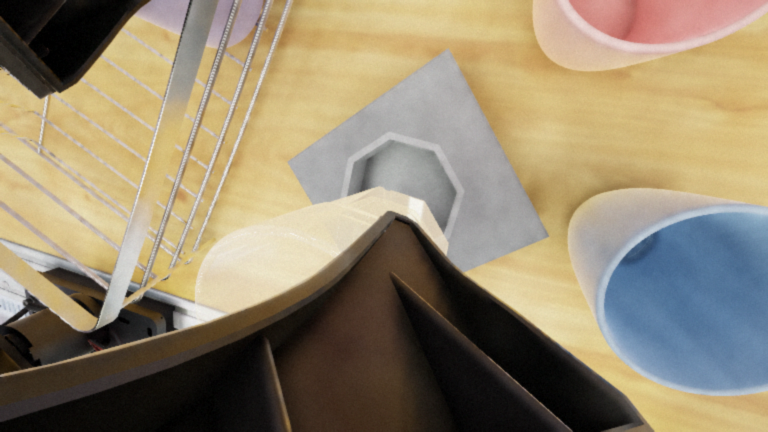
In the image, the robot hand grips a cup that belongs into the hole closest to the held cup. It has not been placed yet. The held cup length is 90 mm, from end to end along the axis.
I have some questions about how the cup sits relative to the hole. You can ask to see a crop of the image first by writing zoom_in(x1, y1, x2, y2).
zoom_in(210, 100, 480, 370)
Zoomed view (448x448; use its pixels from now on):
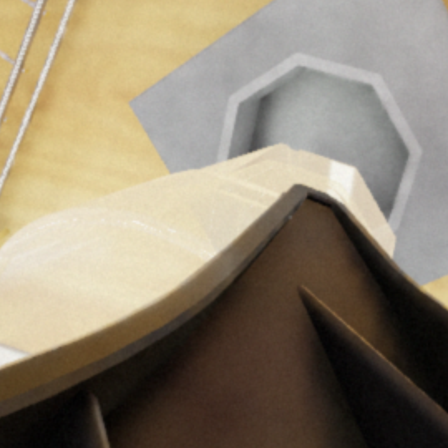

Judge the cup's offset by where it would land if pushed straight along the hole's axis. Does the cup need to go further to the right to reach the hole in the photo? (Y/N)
N

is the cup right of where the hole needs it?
yes

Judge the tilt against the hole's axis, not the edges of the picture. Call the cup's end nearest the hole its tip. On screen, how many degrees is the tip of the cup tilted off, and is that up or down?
3.8°, up

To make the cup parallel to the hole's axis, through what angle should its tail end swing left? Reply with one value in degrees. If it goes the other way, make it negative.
-4.6

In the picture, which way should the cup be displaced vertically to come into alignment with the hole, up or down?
Up

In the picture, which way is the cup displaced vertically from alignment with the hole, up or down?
Down
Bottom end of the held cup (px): (297, 239)
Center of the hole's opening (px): (312, 162)
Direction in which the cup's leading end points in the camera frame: [0.35, -0.30, 0.89]
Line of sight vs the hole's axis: 17.6 degrees
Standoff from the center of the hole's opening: 33.7 mm
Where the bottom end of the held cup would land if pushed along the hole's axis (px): (319, 211)
